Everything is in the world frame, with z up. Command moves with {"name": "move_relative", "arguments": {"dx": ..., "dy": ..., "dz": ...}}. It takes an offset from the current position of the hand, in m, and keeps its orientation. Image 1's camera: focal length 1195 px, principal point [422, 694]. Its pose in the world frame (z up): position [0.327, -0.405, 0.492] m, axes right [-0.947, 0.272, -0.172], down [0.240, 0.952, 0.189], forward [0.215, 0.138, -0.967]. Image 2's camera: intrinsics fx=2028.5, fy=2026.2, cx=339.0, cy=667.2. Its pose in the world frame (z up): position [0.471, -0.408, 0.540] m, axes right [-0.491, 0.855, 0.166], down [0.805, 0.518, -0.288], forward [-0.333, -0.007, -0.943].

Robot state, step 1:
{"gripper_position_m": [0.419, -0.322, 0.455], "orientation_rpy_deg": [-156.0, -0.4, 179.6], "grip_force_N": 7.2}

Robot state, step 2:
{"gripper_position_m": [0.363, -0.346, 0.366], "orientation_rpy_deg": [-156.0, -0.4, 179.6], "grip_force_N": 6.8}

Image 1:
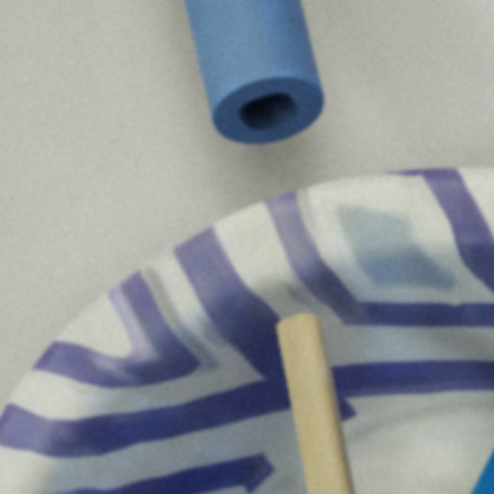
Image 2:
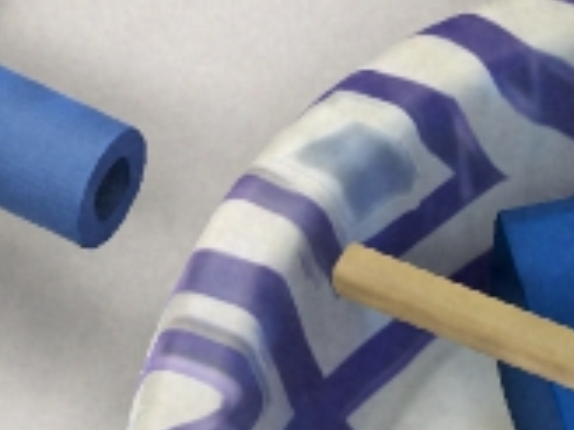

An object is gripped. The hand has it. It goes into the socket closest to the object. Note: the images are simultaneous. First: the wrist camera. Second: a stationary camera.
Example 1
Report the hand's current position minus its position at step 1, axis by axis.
[-0.056, -0.024, -0.089]
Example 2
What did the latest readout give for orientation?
[-156.0, -0.4, 179.6]
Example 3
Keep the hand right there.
{"name": "move_relative", "arguments": {"dx": 0.000, "dy": 0.000, "dz": 0.000}}
